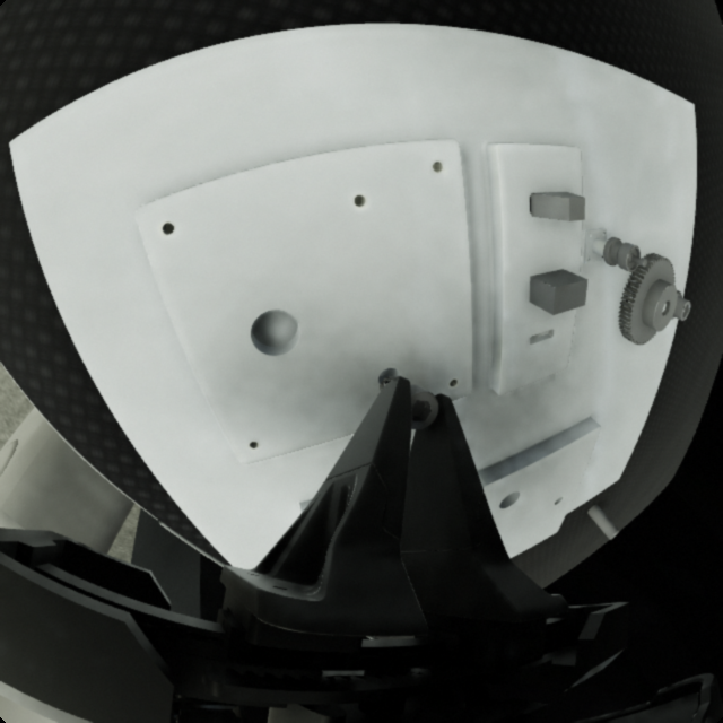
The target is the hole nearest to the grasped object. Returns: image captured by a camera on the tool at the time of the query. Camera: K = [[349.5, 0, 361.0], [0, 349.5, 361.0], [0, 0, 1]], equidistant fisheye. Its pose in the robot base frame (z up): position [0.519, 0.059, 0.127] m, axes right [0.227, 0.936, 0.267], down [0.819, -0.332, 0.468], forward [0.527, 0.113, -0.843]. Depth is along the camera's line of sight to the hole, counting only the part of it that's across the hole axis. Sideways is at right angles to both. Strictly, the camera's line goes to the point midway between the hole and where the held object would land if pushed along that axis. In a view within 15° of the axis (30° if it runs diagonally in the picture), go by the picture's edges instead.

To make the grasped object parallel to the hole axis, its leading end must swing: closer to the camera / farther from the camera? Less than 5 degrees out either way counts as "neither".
Closer
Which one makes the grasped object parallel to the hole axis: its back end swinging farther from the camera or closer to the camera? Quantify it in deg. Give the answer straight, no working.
Farther, 13 degrees
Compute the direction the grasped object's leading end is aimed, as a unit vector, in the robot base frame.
[0.25, -0.08, -0.96]
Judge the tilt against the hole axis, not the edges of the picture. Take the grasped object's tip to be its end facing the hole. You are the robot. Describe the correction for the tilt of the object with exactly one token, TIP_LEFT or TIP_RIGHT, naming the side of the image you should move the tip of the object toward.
TIP_RIGHT
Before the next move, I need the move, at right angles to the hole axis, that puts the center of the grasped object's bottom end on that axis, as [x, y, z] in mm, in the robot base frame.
[1.6, 2.1, 0.0]
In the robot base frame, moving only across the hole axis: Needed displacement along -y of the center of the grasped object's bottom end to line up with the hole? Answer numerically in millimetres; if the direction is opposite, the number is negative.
-2.1
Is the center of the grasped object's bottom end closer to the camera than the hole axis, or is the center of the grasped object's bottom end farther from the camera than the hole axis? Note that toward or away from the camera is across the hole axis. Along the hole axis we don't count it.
Closer
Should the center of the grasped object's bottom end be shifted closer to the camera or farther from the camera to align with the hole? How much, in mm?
Farther, 2.1 mm
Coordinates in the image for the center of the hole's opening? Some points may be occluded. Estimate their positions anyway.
[389, 378]
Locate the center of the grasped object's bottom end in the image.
[389, 386]
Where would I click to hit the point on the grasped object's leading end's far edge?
[395, 394]
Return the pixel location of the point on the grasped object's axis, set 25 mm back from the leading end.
[417, 408]
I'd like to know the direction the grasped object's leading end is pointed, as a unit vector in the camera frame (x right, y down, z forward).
[-0.28, -0.22, 0.94]
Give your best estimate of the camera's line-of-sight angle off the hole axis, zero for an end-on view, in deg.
37 degrees
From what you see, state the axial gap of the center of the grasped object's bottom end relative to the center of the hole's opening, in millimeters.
7.1 mm
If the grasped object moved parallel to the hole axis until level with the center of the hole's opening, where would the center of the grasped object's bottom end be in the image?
[383, 376]
